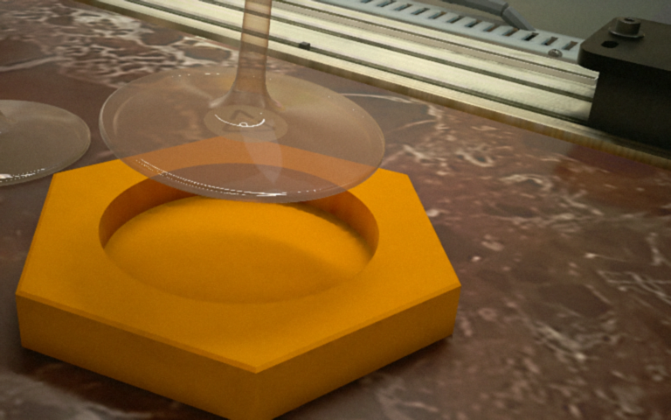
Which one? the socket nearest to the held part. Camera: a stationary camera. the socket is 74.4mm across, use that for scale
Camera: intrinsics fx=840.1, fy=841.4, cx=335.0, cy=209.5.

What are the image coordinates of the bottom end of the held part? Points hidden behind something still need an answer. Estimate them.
(245, 130)
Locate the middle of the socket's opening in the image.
(241, 223)
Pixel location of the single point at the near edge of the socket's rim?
(239, 303)
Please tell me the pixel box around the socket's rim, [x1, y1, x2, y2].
[99, 163, 378, 303]
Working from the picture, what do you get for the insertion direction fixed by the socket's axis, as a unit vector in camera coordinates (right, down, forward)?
[-0.08, 0.87, 0.48]
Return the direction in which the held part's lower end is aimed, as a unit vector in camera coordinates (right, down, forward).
[-0.15, 0.85, 0.51]
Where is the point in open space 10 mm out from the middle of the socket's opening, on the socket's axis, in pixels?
(242, 190)
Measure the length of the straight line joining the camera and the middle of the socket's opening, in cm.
22.8 cm
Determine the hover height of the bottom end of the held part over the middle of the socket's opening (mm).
29 mm
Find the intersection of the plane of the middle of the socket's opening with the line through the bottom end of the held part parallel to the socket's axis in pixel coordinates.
(242, 229)
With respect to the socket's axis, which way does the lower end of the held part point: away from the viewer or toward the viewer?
Away
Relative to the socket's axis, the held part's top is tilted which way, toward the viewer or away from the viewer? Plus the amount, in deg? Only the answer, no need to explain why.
Toward, 2.6°
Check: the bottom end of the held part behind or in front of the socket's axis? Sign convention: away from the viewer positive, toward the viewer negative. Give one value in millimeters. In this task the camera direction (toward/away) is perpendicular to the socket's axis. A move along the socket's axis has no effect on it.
-3
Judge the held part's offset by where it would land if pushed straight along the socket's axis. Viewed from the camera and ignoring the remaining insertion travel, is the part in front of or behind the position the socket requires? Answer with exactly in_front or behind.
in_front
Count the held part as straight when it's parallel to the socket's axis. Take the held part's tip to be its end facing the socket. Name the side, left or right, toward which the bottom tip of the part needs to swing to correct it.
right
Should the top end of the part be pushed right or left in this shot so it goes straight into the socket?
Left.
